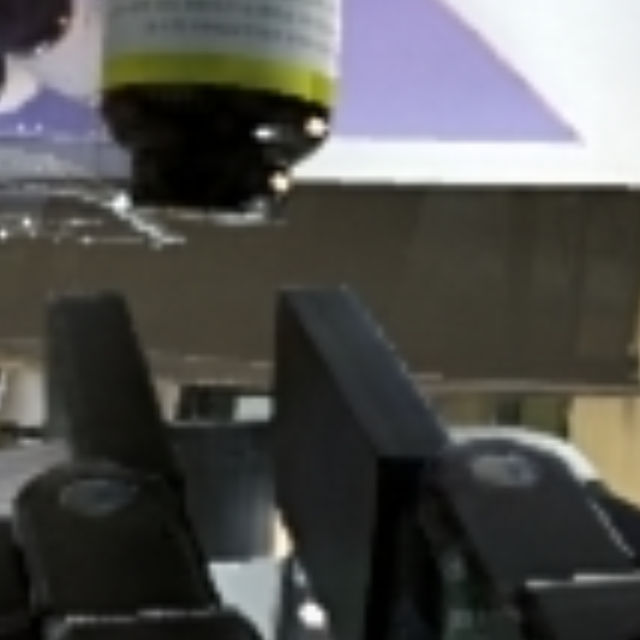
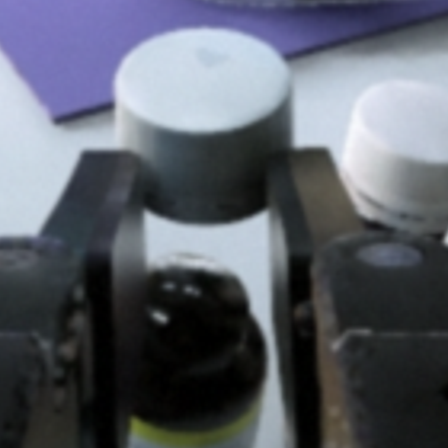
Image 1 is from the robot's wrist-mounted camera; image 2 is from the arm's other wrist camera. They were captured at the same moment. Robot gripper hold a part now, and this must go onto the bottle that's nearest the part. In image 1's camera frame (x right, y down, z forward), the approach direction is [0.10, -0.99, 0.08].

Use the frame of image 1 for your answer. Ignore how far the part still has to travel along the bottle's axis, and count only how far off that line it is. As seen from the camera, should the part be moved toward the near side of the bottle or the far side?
near
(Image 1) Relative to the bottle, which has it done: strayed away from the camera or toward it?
away
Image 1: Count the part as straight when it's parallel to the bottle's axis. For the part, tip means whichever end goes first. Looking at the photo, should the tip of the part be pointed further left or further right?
It should be pointed further right.
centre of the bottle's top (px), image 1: (207, 213)
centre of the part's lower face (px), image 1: (183, 421)
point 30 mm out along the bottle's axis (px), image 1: (178, 512)
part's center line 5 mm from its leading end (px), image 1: (185, 471)
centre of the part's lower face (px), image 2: (205, 165)
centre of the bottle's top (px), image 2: (189, 298)
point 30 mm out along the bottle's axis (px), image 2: (212, 116)
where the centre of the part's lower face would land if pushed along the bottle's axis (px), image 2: (189, 287)
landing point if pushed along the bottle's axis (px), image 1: (202, 214)
